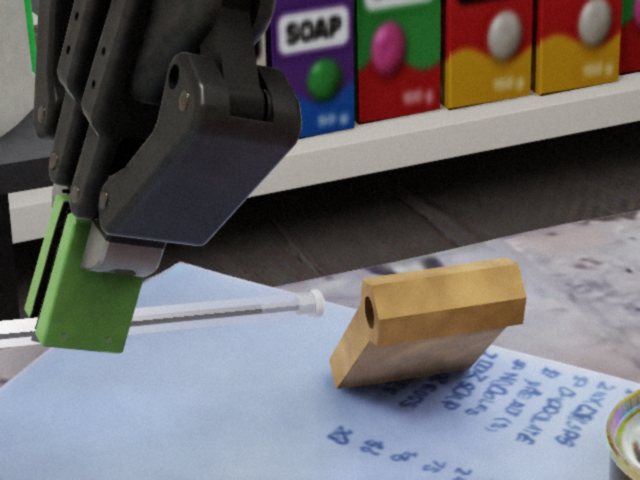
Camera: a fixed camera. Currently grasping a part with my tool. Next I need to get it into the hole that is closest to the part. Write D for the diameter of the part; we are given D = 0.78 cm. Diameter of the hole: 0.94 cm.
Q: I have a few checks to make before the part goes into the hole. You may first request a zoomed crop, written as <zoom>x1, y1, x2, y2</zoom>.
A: <zoom>200, 210, 400, 410</zoom>
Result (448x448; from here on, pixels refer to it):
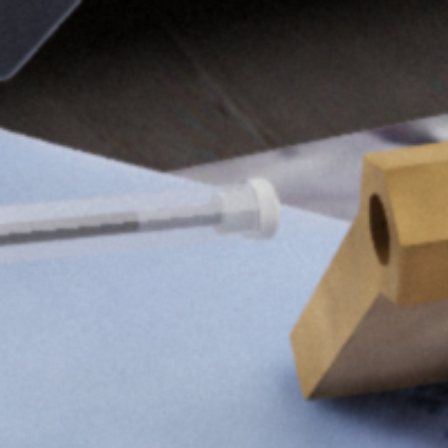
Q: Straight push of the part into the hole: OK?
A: Not yet. Tilt the part's rear end 3° toward the bottom of the picture and 10° further from the camera, pivoting on its leading end. Move the part 4.6 mm toward the bottom of the picture and 5.3 mm further from the camera. Then push it straight in.
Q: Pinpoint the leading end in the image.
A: (270, 208)
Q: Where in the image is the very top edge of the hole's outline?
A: (373, 191)
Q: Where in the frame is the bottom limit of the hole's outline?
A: (385, 267)
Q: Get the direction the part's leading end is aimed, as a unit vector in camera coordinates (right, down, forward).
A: [0.92, -0.08, 0.38]
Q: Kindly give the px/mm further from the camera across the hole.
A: 1.9
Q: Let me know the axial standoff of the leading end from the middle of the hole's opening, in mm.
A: 14.7 mm
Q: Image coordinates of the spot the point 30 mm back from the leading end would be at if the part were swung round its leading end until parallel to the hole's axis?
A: (33, 244)
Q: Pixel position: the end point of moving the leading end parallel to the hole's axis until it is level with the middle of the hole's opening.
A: (384, 192)
